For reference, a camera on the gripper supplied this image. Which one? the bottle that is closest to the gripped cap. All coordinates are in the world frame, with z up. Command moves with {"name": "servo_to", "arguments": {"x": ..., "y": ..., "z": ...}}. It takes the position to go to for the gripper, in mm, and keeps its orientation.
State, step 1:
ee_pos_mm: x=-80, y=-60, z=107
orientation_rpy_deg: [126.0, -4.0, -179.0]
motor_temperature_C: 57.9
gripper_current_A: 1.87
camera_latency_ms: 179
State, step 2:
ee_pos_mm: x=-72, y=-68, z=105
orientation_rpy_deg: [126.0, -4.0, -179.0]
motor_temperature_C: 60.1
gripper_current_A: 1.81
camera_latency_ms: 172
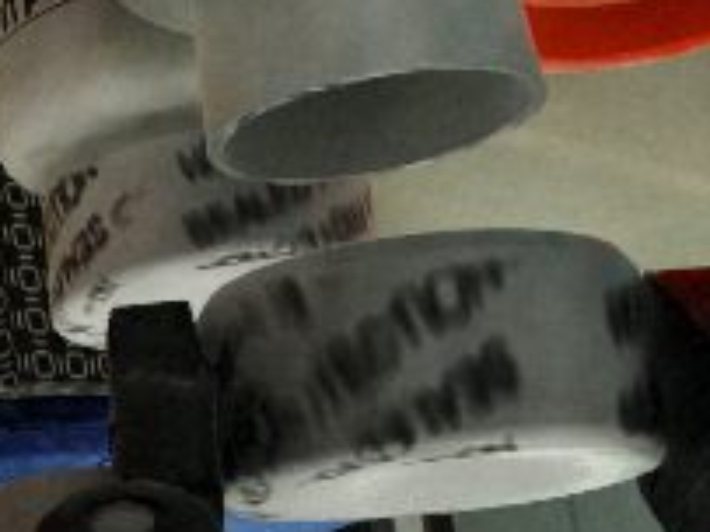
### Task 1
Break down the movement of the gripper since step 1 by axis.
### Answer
x=8, y=-8, z=-2
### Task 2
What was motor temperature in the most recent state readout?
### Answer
60.1 C
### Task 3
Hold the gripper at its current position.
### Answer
{"name": "servo_to", "arguments": {"x": -72, "y": -68, "z": 105}}
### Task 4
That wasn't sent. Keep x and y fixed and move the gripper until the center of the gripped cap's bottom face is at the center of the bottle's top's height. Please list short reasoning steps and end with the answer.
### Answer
Now at x=-72, y=-68, z=105
Move by x=0, y=0, z=-15
x: -72 + 0 = -72
y: -68 + 0 = -68
z: 105 - 15 = 90
Final answer: {"name": "servo_to", "arguments": {"x": -72, "y": -68, "z": 90}}
